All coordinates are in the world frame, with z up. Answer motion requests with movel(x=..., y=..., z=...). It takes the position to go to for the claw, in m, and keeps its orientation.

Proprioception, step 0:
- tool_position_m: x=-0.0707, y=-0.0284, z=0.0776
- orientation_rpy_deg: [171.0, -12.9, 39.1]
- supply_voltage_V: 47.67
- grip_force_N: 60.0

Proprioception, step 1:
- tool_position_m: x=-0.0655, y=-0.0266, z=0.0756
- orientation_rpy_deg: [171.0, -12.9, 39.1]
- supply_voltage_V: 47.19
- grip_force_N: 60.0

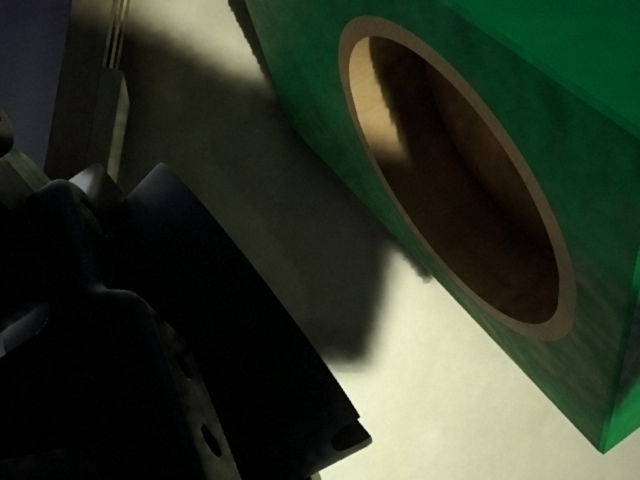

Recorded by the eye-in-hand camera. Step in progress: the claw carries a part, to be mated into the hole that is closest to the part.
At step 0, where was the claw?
x=-0.0707, y=-0.0284, z=0.0776
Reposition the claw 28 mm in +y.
movel(x=-0.0655, y=0.0014, z=0.0756)
